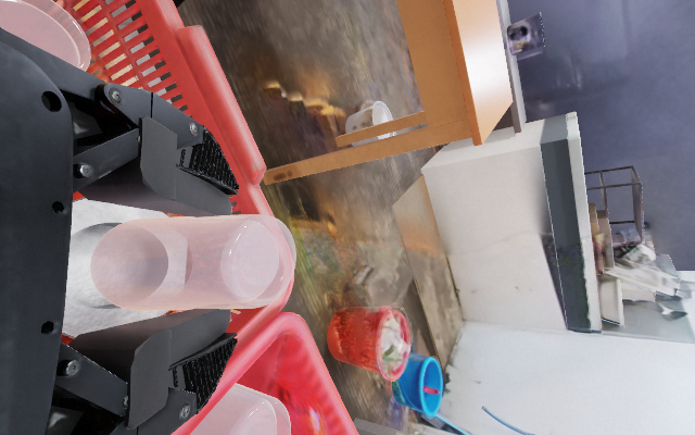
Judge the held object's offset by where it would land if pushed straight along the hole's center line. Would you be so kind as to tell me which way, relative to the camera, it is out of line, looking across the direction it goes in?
Away from the camera
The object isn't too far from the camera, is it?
Yes, it is.
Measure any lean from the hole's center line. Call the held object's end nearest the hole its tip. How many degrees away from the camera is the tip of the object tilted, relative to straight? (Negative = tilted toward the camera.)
-10°
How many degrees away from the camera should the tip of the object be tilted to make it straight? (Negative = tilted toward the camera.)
10°
